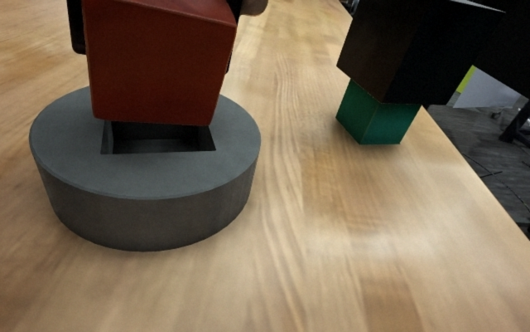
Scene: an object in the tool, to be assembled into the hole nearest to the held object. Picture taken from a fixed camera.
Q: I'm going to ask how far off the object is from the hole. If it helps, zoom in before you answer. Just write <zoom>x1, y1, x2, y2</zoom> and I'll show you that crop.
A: <zoom>40, 0, 270, 230</zoom>
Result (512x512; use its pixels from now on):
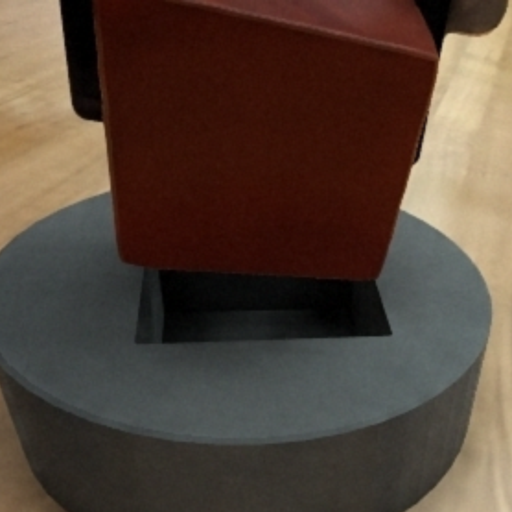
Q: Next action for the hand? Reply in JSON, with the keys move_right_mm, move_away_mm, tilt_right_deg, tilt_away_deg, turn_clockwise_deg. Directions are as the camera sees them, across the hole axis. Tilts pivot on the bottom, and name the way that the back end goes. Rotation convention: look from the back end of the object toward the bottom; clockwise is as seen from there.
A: {"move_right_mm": 2.2, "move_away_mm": -4.4, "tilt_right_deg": -6, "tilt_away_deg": 11, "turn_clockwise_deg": 1}
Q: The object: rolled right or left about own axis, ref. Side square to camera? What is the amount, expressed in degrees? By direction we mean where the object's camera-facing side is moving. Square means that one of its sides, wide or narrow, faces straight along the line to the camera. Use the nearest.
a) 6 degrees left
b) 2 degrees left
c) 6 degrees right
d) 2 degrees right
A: c
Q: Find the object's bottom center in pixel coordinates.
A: (251, 200)
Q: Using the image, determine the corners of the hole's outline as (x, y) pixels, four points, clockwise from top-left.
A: (150, 218), (356, 224), (393, 335), (133, 345)
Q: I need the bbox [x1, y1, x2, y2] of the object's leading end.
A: [117, 119, 380, 284]
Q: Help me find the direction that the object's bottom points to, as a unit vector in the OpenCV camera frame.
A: [-0.34, 0.64, 0.69]
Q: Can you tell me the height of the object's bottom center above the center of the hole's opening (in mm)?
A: 16
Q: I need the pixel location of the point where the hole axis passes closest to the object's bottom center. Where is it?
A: (262, 209)
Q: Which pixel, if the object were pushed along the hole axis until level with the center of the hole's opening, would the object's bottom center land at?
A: (254, 263)
